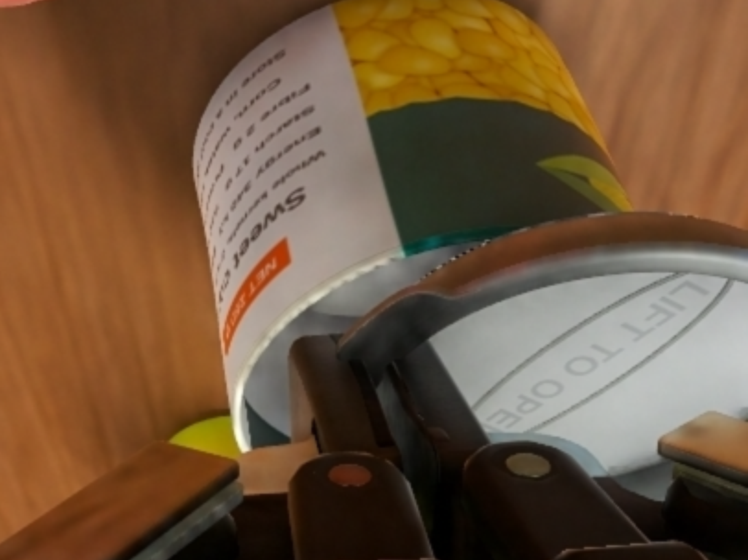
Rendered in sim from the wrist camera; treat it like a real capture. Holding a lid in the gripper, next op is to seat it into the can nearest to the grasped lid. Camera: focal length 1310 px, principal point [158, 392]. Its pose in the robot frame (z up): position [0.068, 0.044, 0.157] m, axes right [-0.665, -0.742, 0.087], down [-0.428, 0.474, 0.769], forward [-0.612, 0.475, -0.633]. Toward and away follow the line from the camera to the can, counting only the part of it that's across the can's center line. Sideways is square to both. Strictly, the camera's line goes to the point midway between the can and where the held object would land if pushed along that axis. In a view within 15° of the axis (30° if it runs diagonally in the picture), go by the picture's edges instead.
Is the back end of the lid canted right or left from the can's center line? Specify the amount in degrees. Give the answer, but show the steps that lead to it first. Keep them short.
Leading end at [577, 361]
10 mm back along its center line: [590, 422]
If it were straight, that would be at [599, 419]
The difference has a component of 9.4 px left
At about 8.01 px/mm, that's 9.4 / 8.01 = 1.2 mm
Its back end leans asin(1.2 / 10) = 7° that way, so its leading end points right
=> left, 7°

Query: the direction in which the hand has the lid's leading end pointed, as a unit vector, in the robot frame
[-0.03, -0.11, -0.99]

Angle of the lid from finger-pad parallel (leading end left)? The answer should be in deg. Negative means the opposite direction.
-4

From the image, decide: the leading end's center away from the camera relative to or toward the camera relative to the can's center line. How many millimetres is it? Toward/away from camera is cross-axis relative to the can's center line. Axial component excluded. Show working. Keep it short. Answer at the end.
Leading end at [577, 361], can at [456, 394]
Gap along the axis ≈ 5.3 mm
Pushed straight in, it lands at [566, 332]
Its miss has a component of 25.6 px toward the camera
Scale that way ≈ 4.29 px/mm
Offset = 25.6 / 4.29 = 6.0 mm
=> toward, 6.0 mm

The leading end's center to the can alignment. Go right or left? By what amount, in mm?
left, 16.8 mm

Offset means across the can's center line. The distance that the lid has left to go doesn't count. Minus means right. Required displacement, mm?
16.8 mm

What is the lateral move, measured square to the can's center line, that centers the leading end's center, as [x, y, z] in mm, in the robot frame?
[-0.2, 17.8, 0.0]

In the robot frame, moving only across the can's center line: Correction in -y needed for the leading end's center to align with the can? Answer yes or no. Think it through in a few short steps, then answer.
Move right ≈ -16.8 mm, along [-0.32, -0.95, 0.00]
Move away from the camera ≈ 6.0 mm, along [-0.95, 0.32, 0.00]
y: -16.8 × -0.95 + 6.0 × 0.32 = 17.9 mm
=> no

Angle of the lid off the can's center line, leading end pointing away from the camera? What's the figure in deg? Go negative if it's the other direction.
-1

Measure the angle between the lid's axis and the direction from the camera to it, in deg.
54°

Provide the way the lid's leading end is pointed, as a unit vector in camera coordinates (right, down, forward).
[0.02, -0.81, 0.59]
